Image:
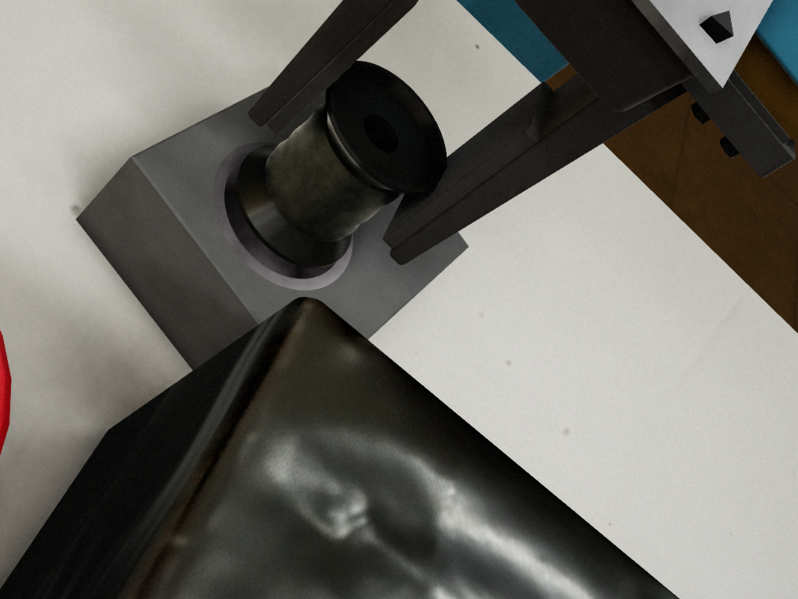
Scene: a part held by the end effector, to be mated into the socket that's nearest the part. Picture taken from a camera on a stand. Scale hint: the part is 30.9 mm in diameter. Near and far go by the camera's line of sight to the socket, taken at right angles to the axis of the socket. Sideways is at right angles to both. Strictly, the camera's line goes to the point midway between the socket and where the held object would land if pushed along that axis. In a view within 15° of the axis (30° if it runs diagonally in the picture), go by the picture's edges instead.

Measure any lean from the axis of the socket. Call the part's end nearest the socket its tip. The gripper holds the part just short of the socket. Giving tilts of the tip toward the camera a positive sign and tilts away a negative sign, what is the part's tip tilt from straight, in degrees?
+4.8°

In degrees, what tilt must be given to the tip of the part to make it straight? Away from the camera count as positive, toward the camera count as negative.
+4.8°

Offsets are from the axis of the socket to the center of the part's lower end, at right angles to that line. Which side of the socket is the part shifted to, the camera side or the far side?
The far side, 0.7 mm.

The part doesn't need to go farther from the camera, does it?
No, it doesn't.

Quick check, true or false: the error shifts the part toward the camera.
False
